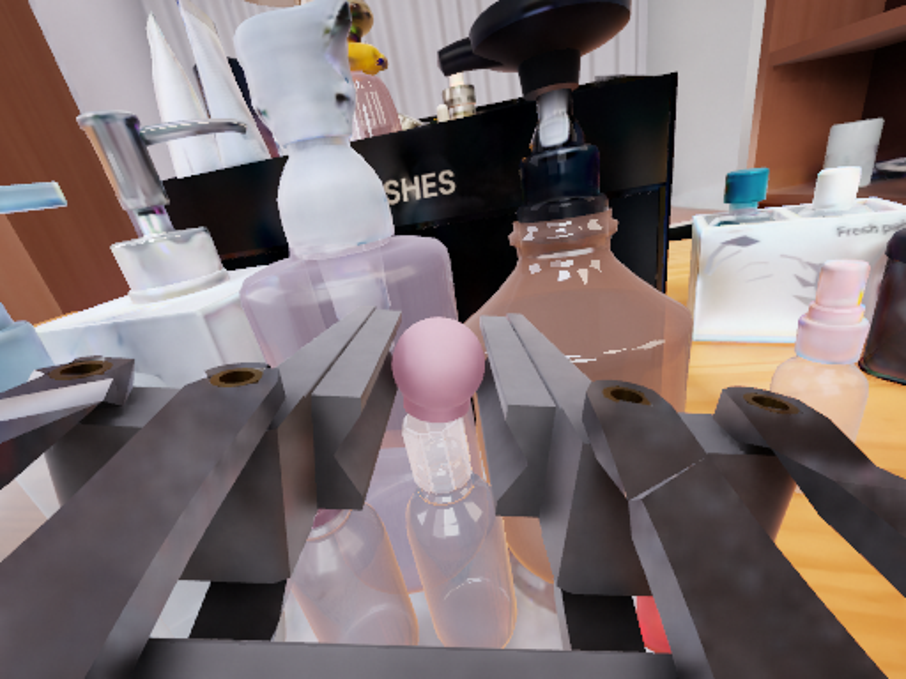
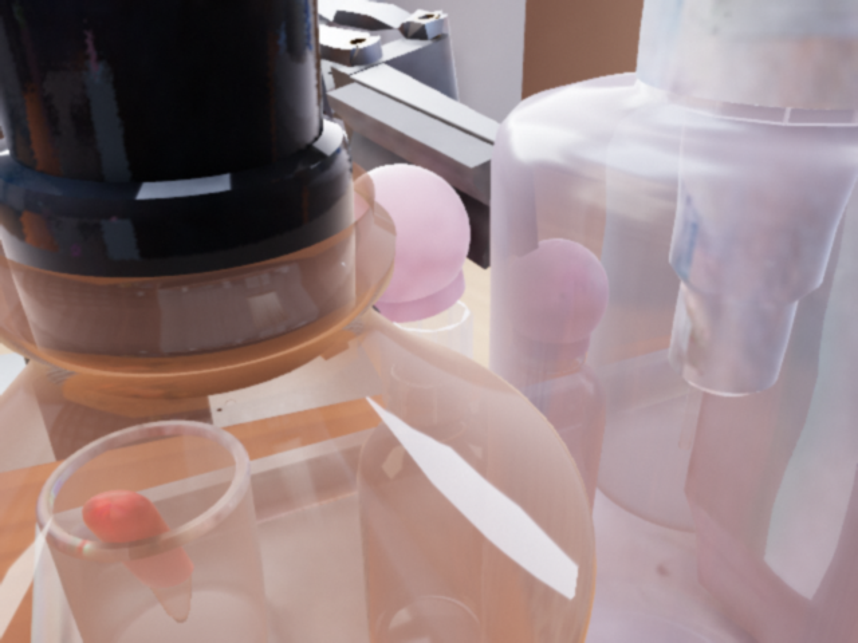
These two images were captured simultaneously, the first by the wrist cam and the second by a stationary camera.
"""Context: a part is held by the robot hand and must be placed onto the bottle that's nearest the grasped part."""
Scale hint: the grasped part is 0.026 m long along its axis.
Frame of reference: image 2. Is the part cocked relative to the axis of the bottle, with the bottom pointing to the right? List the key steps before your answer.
Bottom at (416, 294)
20 mm back along its center line: (391, 200)
If it were straight, that would be at (414, 194)
The difference has a component of 23.2 px to the left
At about 5.61 px/mm, that's 23.2 / 5.61 = 4.1 mm
Its tail end leans asin(4.1 / 20) = 12° that way, so its bottom points to the right
Answer: Yes
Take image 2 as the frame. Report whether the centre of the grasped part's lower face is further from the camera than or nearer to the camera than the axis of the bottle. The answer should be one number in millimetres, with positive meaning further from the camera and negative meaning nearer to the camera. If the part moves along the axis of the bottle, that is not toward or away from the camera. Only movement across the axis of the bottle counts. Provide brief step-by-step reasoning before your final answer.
Image 2: bottom at (416, 294), bottle at (426, 311)
Image 1: bottom at (436, 403), bottle at (432, 416)
Let g be the gap along the axis, d the offset away from image 2's camera, and s the offset to the right in image 2
s ≈ -1.8 mm
In image 2 it looks 3.3 mm out along the axis: 0.9 g + 0.45 d = 3.3
In image 1 it looks 3.4 mm out along the axis: 0.84 g - 0.41 d + 0.35 s = 3.4
Solving: g = 4.2 mm, d = -1.1 mm
Answer: -1.1
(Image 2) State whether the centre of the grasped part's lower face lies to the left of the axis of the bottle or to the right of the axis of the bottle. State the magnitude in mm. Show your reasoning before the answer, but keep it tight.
Bottom at (416, 294), bottle at (426, 311)
Gap along the axis ≈ 4.3 mm
Pushed straight on, it lands at (417, 314)
Its miss has a component of 9.1 px to the left
Scale that way ≈ 5.11 px/mm
Offset = 9.1 / 5.11 = 1.8 mm
Answer: Left, 1.8 mm
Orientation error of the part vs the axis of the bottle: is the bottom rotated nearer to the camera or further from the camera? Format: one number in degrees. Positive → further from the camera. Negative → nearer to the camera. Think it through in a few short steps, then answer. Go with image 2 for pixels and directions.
If it were straight, the part would be seen about 65° from end-on
It's seen about 60° from end-on
Its tail end leans 65 - 60 = 5° nearer to the camera, so its bottom points further from the camera
Answer: 5
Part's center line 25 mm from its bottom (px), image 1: (440, 323)
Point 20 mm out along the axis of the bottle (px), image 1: (418, 355)
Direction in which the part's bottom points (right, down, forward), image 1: [-0.06, 0.91, 0.41]
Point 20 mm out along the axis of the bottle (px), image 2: (424, 214)
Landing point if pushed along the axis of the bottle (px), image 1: (439, 415)
